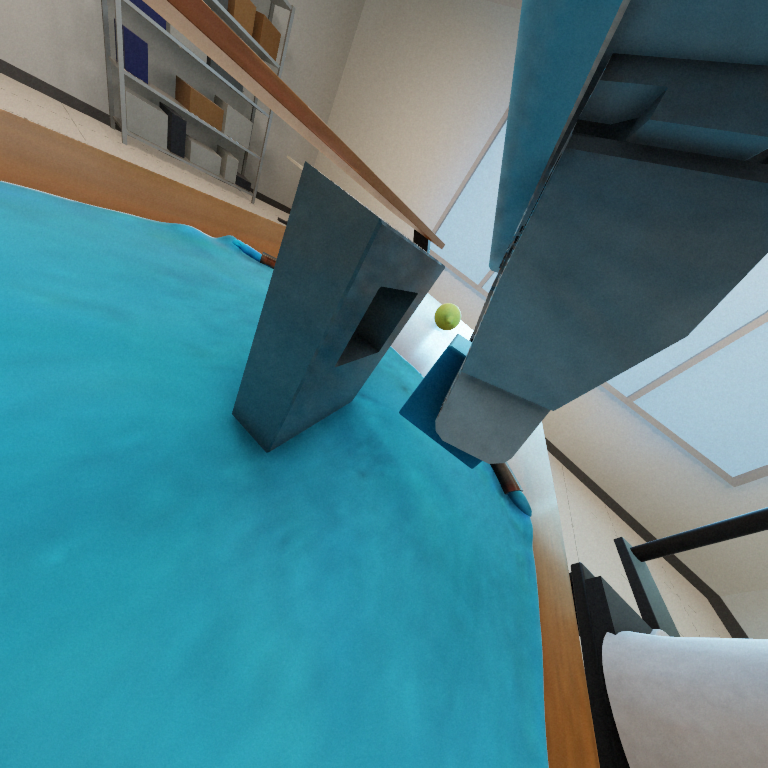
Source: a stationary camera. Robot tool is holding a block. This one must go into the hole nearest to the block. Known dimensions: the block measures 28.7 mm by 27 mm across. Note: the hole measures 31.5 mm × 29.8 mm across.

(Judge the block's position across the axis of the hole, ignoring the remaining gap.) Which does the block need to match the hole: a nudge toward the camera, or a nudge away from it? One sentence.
It needs a nudge toward the camera.
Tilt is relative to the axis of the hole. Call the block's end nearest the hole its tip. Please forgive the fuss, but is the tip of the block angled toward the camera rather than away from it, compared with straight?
Yes
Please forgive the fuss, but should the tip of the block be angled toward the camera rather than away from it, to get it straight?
No
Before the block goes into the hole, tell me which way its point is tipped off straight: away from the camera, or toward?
Toward
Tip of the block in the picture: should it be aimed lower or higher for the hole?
higher
